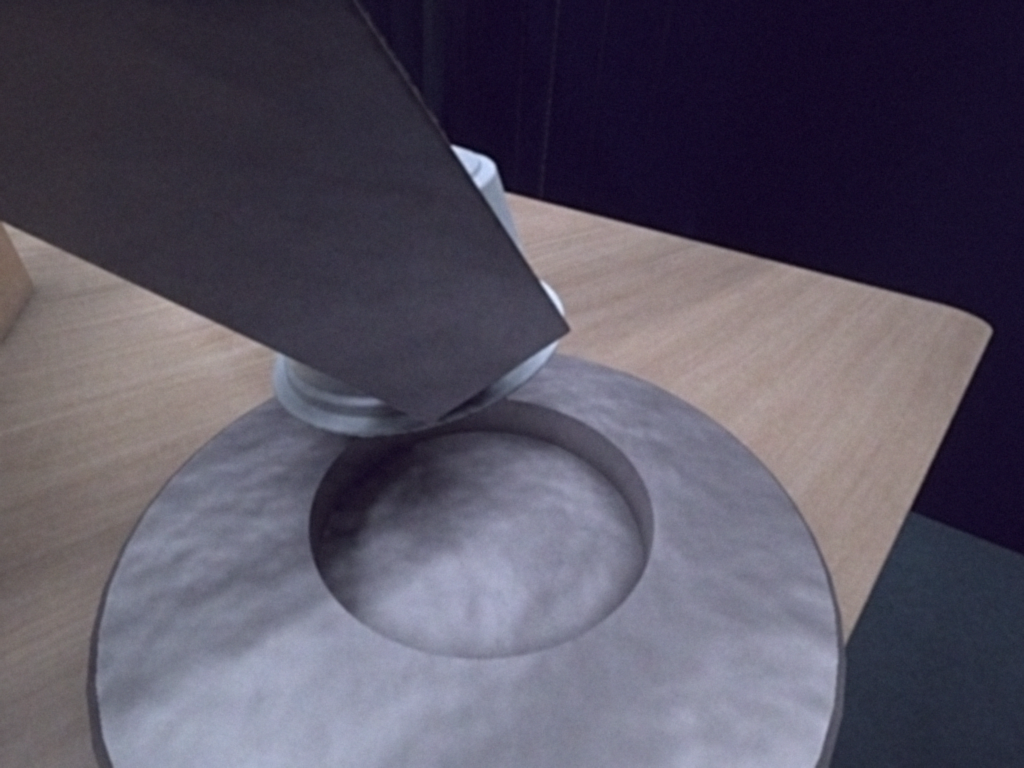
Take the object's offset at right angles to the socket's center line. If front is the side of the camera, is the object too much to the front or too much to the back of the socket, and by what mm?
Too much to the back, 20.5 mm.
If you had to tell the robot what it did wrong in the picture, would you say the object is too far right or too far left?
I'd say it's too far left.
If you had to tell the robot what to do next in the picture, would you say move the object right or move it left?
I'd say move it right.
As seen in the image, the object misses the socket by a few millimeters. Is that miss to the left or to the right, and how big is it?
To the left, 11.0 mm
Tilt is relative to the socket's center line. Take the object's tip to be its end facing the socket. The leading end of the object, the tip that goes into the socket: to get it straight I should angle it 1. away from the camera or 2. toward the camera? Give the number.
2
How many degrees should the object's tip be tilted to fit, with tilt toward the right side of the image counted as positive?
-12°
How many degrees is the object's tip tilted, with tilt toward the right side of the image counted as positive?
12°
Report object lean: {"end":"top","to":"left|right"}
{"end":"top","to":"left"}
